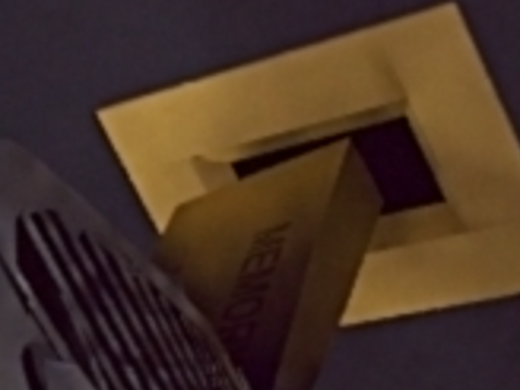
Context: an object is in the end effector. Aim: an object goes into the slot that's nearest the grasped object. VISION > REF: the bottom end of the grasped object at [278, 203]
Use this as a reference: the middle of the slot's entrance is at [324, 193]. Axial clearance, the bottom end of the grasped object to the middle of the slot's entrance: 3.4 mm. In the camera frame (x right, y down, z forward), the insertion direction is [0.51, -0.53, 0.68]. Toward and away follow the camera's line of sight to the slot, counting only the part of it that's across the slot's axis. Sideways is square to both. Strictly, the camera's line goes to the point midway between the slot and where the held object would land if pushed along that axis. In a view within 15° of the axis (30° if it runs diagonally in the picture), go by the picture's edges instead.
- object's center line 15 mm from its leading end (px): [223, 334]
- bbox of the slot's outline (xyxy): [199, 109, 458, 269]
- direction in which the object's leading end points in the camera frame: [0.28, -0.49, 0.82]
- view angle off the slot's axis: 39 degrees
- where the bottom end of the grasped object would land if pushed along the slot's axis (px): [303, 174]
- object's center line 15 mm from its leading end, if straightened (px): [155, 344]

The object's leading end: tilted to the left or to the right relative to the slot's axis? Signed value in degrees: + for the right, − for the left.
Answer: -9

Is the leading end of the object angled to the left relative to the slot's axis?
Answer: yes

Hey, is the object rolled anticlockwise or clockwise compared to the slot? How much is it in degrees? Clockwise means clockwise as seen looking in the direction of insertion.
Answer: anticlockwise, 1 degree

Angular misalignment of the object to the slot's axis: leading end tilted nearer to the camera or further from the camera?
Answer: further

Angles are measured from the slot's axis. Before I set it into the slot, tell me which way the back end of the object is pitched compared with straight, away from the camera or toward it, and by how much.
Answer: Toward the camera by 13°
